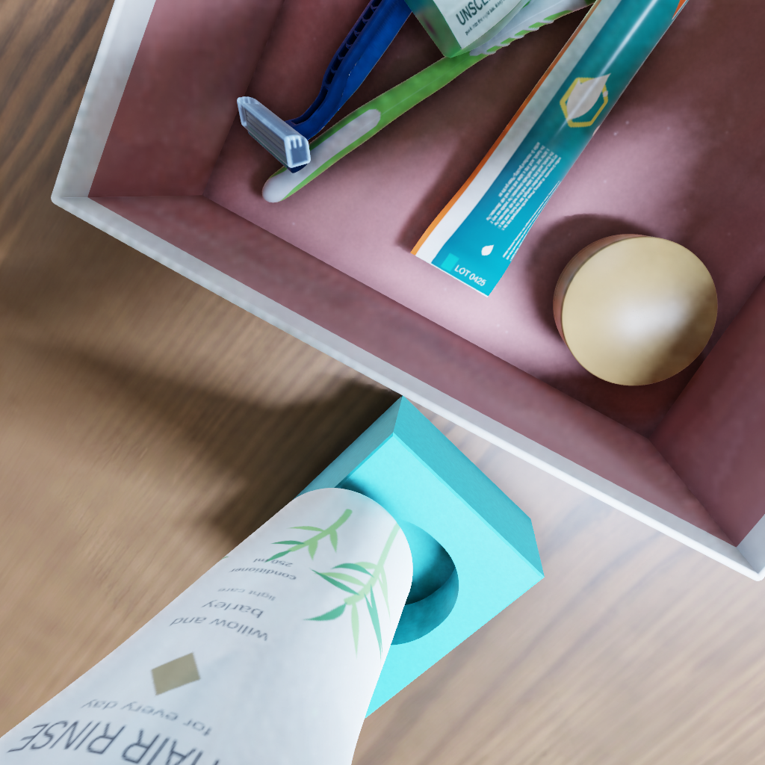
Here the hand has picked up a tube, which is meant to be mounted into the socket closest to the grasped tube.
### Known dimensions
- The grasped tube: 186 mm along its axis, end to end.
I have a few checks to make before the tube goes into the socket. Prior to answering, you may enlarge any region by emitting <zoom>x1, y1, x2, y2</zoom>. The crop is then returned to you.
<zoom>140, 295, 610, 765</zoom>
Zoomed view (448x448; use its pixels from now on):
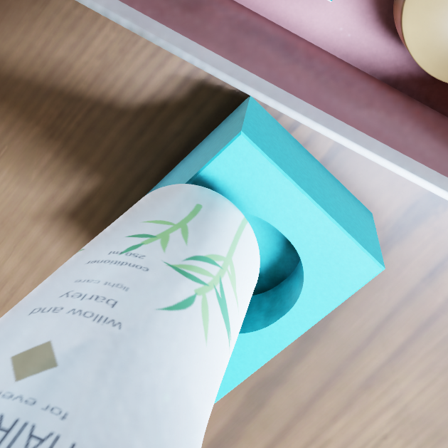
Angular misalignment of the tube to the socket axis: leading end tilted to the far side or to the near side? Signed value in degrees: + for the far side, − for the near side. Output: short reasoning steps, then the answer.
Leading end at (190, 252)
50 mm back along its center line: (131, 327)
If it were straight, that would be at (159, 351)
The difference has a component of 13.2 px to the near side
At about 3.18 px/mm, that's 13.2 / 3.18 = 4.2 mm
Its back end leans asin(4.2 / 50) = 5° that way, so its leading end points to the far side
Answer: +5
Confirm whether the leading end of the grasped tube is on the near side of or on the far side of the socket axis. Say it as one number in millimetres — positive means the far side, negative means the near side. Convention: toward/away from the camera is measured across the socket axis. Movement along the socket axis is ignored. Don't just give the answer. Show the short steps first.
Leading end at (190, 252), socket at (229, 273)
Gap along the axis ≈ 9.5 mm
Pushed straight in, it lands at (194, 238)
Its miss has a component of 26.1 px to the near side
Scale that way ≈ 2.48 px/mm
Offset = 26.1 / 2.48 = 10.5 mm
Answer: -10.5
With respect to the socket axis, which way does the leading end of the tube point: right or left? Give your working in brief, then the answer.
Leading end at (190, 252)
50 mm back along its center line: (131, 327)
If it were straight, that would be at (159, 351)
The difference has a component of 33.0 px left
At about 3.79 px/mm, that's 33.0 / 3.79 = 8.7 mm
Its back end leans asin(8.7 / 50) = 10° that way, so its leading end points right
Answer: right
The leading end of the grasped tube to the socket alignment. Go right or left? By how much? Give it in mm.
15.0 mm right
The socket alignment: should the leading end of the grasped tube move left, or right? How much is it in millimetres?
15.0 mm right
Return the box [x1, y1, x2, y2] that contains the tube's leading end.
[124, 182, 260, 319]
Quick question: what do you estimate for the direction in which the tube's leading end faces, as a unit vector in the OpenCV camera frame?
[0.25, -0.15, 0.96]
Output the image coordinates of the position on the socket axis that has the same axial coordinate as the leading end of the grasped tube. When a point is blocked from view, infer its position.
(226, 289)
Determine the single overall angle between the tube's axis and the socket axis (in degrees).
11
